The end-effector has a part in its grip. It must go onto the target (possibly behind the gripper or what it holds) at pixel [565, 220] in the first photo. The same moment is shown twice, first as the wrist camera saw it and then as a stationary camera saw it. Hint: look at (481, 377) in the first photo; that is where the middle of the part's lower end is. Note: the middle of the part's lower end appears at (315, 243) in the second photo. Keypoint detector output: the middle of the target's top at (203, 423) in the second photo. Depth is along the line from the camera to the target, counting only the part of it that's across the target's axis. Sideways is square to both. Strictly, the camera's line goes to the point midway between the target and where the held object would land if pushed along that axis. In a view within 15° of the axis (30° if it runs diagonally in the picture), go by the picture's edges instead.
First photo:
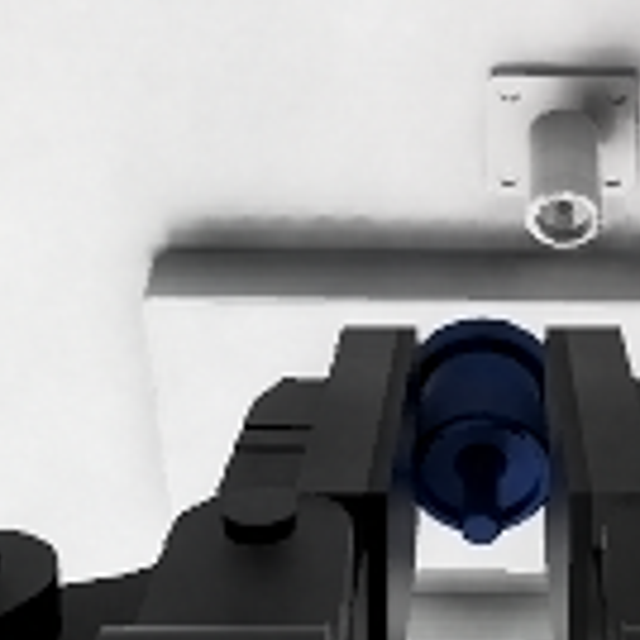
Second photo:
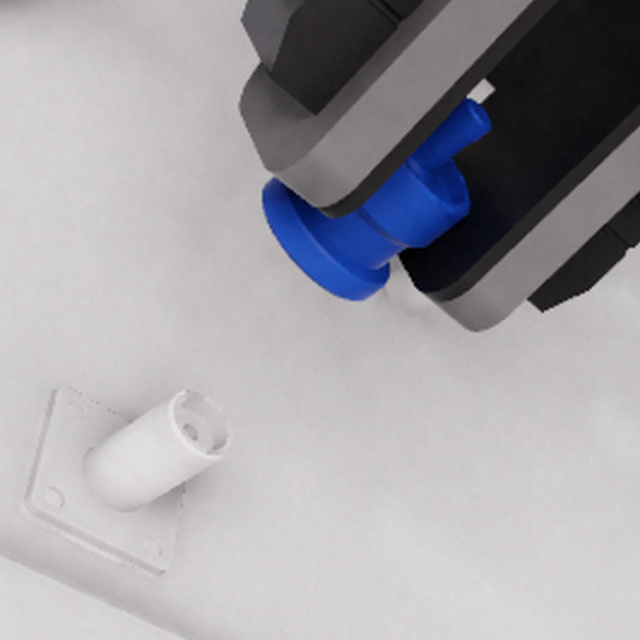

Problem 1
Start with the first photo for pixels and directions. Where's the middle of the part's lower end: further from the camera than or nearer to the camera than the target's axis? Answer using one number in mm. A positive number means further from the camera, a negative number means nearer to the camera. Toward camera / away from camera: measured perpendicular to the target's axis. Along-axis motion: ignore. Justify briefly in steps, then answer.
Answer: The first photo: leading end at (481, 377), target at (565, 220)
The second photo: leading end at (315, 243), target at (203, 423)
Let g be the gap along the axis, d the offset away from the first photo's camera, and s the offset to the right in the first photo
s ≈ -8.6 mm
In the first photo it looks 14.6 mm out along the axis: 0.65 g + 0.76 d + 0.03 s = 14.6
In the second photo it looks 18.8 mm out along the axis: 0.76 g - 0.53 d + 0.37 s = 18.8
Solving: g = 26.7 mm, d = -3.2 mm
=> -3.2
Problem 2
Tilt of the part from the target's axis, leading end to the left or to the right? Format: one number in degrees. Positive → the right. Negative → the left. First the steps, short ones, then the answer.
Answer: Leading end at (481, 377)
20 mm back along its center line: (480, 517)
If it were straight, that would be at (477, 547)
The difference has a component of 4.3 px to the right
At about 11.74 px/mm, that's 4.3 / 11.74 = 0.4 mm
Its rear end leans asin(0.4 / 20) = 1° that way, so its leading end points to the left
=> -1
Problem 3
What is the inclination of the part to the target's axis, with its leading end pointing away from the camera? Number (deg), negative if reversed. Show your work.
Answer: Leading end at (481, 377)
20 mm back along its center line: (480, 517)
If it were straight, that would be at (477, 547)
The difference has a component of 27.2 px nearer to the camera
At about 7.86 px/mm, that's 27.2 / 7.86 = 3.5 mm
Its rear end leans asin(3.5 / 20) = 10° that way, so its leading end points further from the camera
=> 10
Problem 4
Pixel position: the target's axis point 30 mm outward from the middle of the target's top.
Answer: (572, 427)
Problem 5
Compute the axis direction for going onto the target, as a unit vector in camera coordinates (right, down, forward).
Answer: [0.00, -0.54, 0.84]
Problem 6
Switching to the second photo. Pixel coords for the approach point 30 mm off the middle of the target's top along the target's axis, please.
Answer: (403, 299)
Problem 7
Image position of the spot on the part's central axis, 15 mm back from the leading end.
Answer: (428, 153)
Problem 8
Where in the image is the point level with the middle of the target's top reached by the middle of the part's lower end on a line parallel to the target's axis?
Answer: (139, 361)
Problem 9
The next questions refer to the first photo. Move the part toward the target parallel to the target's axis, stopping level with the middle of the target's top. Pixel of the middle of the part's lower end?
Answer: (486, 198)
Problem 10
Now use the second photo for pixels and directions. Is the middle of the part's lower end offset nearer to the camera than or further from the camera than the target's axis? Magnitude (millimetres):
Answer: 2.0 mm nearer
